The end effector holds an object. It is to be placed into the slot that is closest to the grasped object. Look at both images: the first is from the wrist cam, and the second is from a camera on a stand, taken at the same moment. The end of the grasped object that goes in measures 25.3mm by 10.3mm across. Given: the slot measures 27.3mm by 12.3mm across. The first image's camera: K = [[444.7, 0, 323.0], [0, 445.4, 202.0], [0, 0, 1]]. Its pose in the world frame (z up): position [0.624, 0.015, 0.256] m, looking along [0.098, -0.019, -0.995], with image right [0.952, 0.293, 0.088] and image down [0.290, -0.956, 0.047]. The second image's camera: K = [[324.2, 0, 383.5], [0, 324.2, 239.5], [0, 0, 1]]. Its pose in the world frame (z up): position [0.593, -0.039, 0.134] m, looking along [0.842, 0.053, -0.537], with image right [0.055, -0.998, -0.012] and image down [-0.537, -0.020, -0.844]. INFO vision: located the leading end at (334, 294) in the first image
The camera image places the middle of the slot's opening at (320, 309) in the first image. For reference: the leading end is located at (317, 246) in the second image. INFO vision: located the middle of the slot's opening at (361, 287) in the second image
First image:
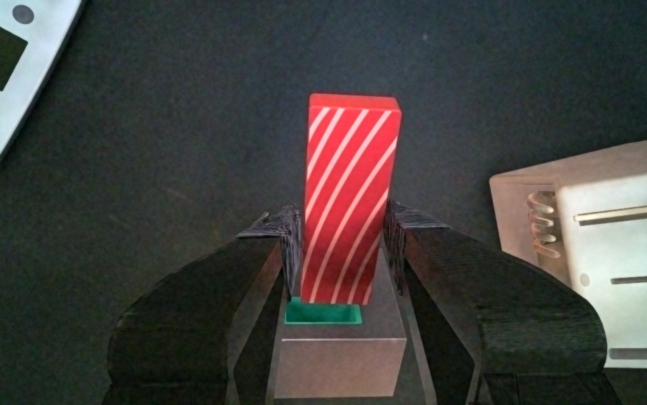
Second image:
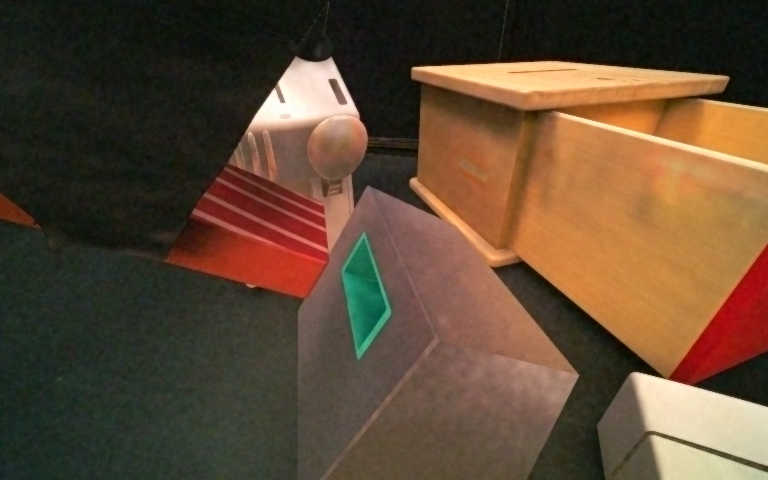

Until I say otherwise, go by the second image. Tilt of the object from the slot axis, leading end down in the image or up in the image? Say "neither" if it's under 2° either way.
neither

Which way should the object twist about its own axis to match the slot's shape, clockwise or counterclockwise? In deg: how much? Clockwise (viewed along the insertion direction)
counterclockwise, 2.4°

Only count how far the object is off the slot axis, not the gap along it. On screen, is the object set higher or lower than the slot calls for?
higher

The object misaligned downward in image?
No

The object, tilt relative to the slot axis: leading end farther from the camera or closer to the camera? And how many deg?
farther, 0.4°

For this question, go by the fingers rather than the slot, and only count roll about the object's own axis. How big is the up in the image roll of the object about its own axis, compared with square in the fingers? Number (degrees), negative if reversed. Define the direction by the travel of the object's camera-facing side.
1.4
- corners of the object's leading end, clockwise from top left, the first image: (300, 283), (366, 285), (369, 305), (300, 303)
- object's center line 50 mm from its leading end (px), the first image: (346, 179)
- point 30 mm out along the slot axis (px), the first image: (325, 251)
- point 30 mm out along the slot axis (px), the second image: (229, 248)
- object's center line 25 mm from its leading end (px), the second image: (197, 204)
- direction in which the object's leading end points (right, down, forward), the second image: [0.84, 0.33, 0.43]
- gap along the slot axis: 13.1 mm
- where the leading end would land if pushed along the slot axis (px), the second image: (367, 263)
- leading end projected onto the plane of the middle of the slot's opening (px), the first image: (331, 318)
